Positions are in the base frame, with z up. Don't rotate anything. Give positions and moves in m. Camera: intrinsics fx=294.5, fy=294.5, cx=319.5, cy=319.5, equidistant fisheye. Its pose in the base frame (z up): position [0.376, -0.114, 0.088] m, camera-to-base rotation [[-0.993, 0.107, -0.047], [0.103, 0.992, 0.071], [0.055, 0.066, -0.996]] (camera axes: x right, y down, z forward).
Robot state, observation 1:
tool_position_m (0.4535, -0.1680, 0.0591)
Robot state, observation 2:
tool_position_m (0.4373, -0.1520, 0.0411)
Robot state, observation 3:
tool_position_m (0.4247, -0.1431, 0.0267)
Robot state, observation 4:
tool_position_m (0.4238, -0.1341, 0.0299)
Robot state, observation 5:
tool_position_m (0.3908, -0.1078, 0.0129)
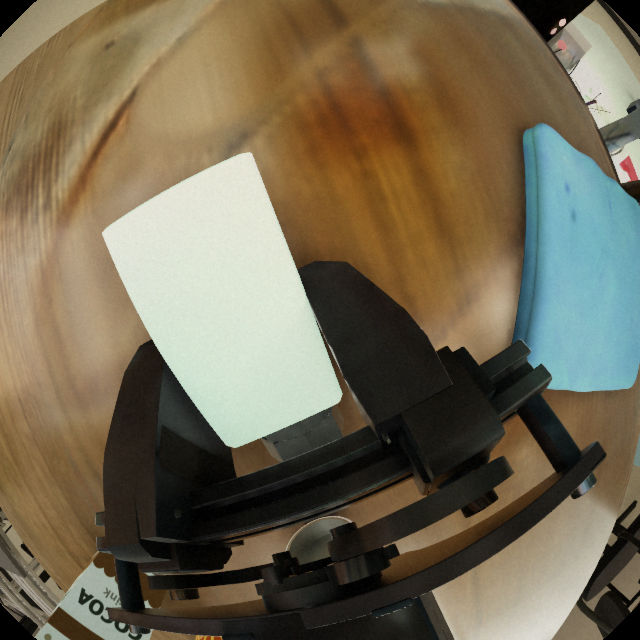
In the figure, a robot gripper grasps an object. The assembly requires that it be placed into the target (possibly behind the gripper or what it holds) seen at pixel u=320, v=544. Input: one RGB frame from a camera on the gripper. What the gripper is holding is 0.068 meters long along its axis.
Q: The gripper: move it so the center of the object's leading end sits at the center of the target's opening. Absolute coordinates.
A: (0.3918, -0.0650, 0.0133)
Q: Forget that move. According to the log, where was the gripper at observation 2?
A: (0.4373, -0.1520, 0.0411)
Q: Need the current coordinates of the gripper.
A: (0.3908, -0.1078, 0.0129)
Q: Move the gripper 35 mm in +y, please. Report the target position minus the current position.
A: (0.0000, 0.0350, 0.0000)
